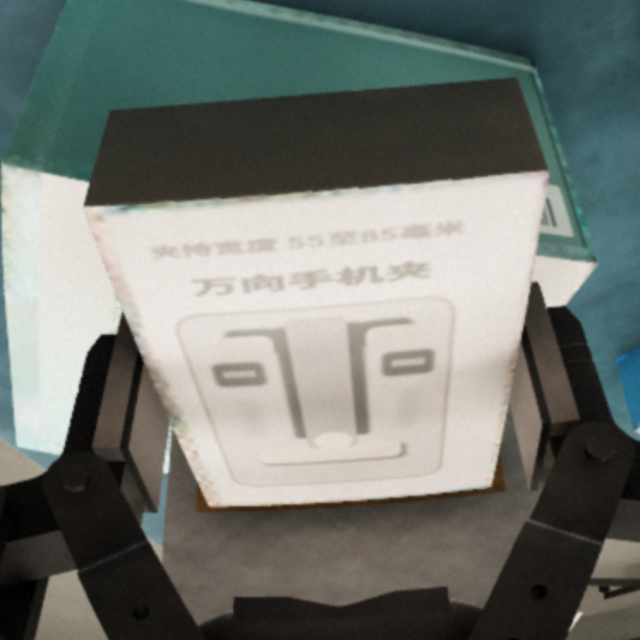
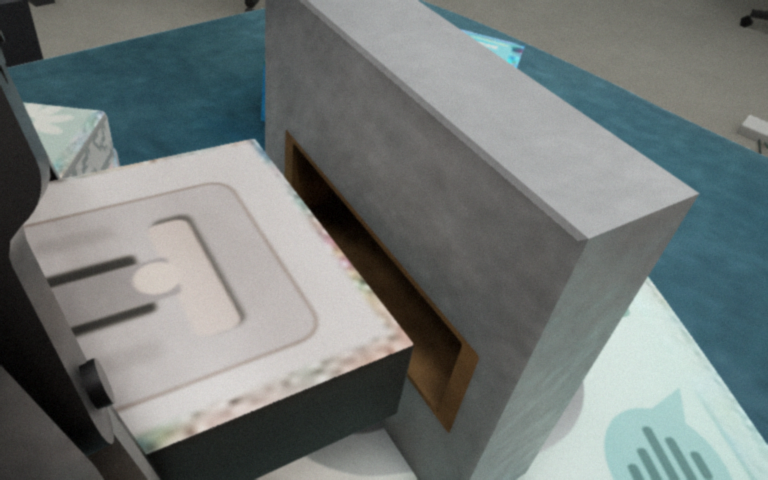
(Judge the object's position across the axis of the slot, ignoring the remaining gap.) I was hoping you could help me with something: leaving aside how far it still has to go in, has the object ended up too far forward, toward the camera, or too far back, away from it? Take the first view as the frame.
forward

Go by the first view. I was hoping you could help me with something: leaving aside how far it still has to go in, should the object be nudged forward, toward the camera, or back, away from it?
back
